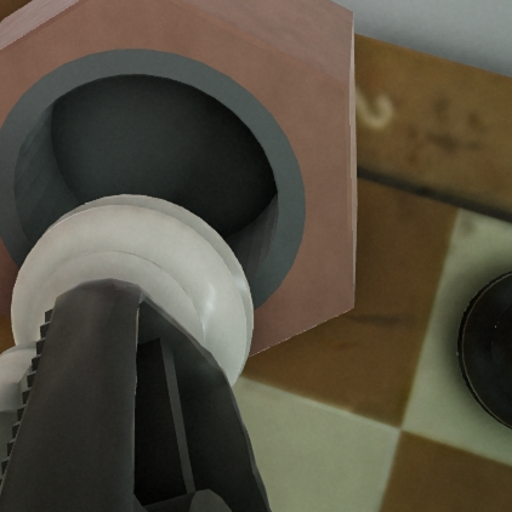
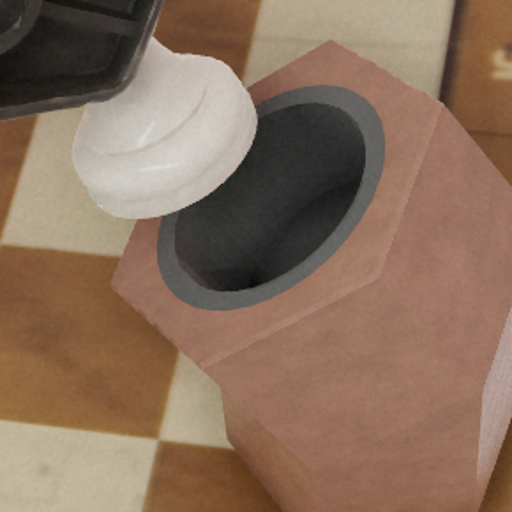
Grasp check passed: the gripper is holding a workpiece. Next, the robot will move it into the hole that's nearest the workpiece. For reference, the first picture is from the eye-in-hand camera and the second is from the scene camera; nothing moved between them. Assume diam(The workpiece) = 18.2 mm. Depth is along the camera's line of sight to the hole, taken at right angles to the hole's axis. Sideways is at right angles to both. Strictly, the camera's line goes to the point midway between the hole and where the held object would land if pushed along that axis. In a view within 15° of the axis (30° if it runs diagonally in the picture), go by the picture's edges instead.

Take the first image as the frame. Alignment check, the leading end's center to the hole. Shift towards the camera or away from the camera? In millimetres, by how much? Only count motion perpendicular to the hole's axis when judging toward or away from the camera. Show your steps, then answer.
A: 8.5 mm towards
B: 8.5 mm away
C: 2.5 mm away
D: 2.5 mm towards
The first image: leading end at (138, 306), hole at (143, 200)
The second image: leading end at (174, 153), hole at (267, 195)
Let g be the gap along the axis, d the offset away from the first image's camera, and s the offset to the right in the first image
s ≈ 2.6 mm
In the first image it looks 7.6 mm out along the axis: 0.47 g + 0.88 d - 0.02 s = 7.6
In the second image it looks 9.2 mm out along the axis: 0.79 g + 0.44 d - 0.42 s = 9.2
Solving: g = 11.7 mm, d = 2.5 mm
=> D

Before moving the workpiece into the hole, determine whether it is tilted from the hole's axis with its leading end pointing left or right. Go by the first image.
Right

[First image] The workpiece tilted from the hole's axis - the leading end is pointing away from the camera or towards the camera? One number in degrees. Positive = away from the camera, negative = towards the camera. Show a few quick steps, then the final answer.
Leading end at (138, 306)
10 mm back along its center line: (102, 356)
If it were straight, that would be at (113, 379)
The difference has a component of 16.2 px towards the camera
At about 12.03 px/mm, that's 16.2 / 12.03 = 1.3 mm
Its tail end leans asin(1.3 / 10) = 7° that way, so its leading end points away from the camera
=> 7

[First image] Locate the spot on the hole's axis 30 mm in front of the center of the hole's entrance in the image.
(59, 407)

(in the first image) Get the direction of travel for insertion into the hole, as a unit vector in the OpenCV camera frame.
[0.22, -0.32, 0.92]

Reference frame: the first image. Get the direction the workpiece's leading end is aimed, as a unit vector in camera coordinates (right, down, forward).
[0.30, -0.15, 0.94]

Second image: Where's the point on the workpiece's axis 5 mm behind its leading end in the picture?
(151, 116)

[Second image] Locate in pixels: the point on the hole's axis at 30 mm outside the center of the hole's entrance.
(86, 6)

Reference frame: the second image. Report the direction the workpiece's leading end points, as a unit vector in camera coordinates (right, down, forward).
[0.42, 0.62, 0.66]

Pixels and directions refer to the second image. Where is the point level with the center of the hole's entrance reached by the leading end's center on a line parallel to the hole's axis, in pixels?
(241, 220)

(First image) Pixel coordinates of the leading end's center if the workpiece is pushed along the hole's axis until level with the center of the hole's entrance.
(162, 236)
